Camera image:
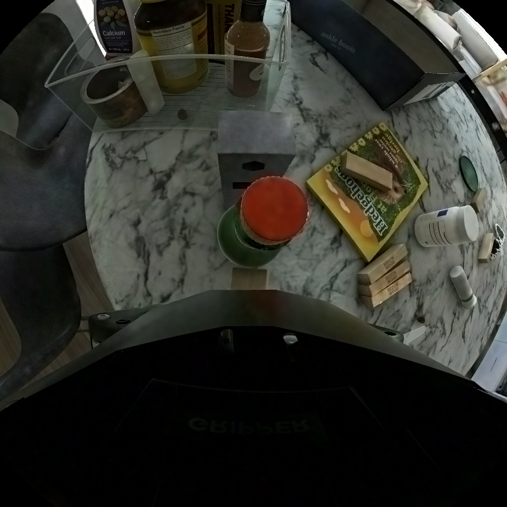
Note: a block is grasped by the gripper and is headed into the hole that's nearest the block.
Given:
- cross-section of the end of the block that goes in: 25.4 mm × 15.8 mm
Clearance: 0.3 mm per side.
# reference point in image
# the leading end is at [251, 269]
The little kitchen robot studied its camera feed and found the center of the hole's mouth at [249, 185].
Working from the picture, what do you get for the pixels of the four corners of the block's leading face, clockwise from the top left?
[232, 266], [267, 268], [269, 271], [237, 270]
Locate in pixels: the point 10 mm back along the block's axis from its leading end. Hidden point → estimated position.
[250, 283]
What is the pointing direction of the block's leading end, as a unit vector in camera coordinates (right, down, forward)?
[0.08, -0.98, 0.21]
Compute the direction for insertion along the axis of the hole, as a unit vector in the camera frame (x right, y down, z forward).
[-0.03, -1.00, 0.03]
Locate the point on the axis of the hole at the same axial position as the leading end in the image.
[251, 269]
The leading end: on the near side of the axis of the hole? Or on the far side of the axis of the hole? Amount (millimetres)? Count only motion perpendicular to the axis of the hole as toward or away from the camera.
Hard to tell from this view: probably between 9.0 mm to the near side and 2.0 mm to the far side. A closer look or another angle would help.
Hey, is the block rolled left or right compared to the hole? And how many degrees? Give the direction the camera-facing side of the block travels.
Left, 14.6 deg
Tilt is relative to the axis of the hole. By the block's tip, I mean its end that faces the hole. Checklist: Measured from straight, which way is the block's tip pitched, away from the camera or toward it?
The tip is pitched 10.5° away from the camera.
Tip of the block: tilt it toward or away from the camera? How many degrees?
Toward, 10.5°
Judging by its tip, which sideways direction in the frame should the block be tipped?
Left
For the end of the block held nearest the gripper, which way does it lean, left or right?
left
